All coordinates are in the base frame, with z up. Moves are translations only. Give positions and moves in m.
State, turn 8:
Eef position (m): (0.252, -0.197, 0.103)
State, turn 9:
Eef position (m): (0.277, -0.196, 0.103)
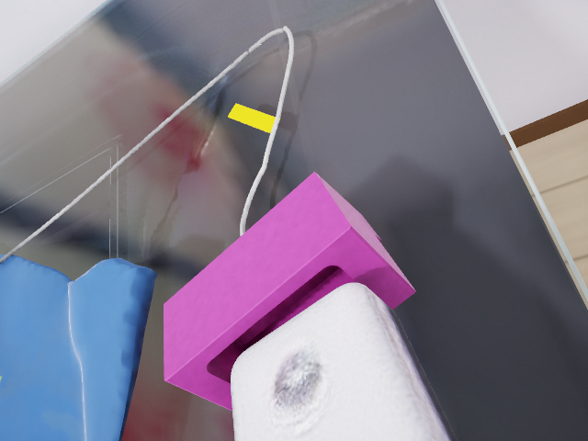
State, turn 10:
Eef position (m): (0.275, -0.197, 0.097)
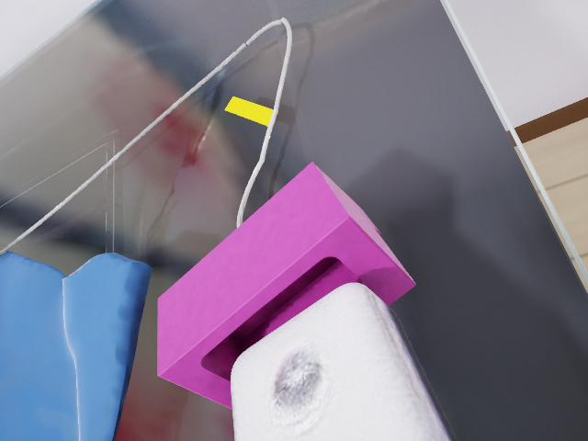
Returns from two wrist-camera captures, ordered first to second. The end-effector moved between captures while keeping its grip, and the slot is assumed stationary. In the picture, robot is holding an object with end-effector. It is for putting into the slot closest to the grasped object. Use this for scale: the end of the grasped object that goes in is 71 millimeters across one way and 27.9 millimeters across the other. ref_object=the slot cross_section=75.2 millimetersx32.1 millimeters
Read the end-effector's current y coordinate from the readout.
-0.197
